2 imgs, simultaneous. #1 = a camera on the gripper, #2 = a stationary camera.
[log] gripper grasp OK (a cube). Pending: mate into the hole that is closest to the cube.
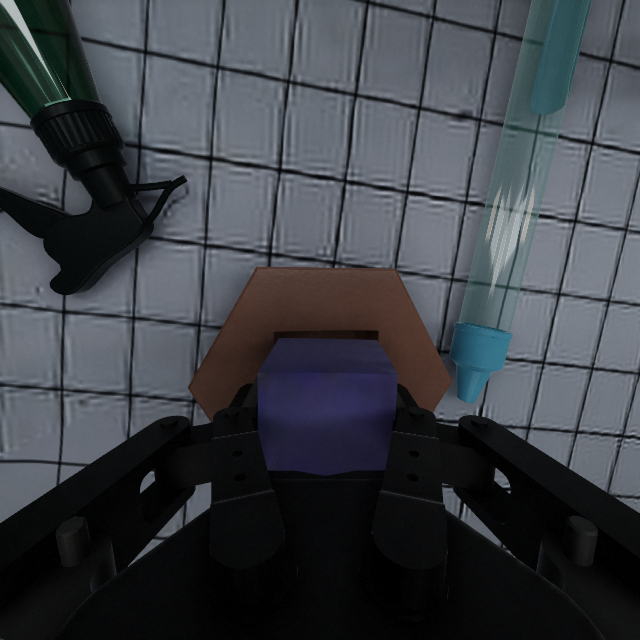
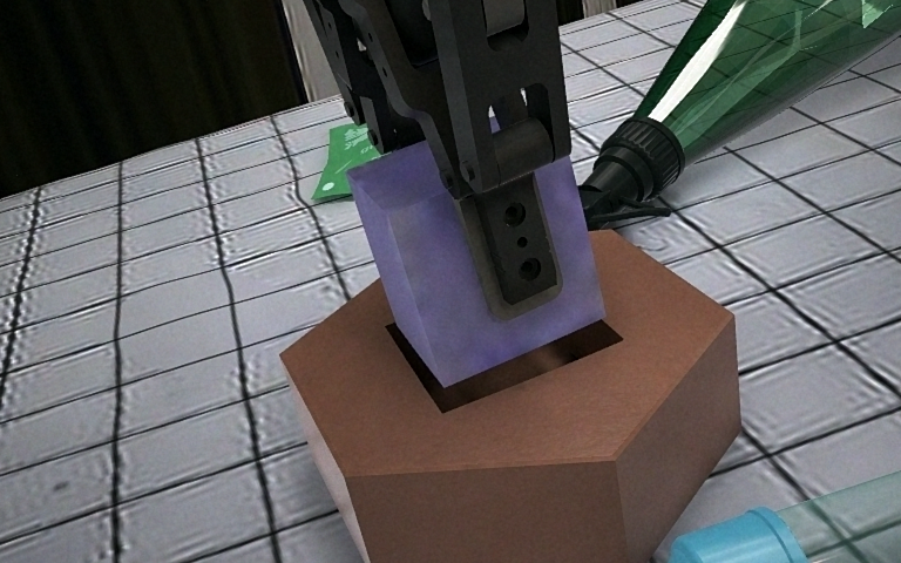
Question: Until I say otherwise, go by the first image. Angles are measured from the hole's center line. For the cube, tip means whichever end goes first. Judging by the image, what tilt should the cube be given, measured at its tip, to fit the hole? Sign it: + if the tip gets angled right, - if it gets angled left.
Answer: -7°
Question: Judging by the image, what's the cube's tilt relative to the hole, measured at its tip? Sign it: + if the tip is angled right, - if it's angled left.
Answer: 7°
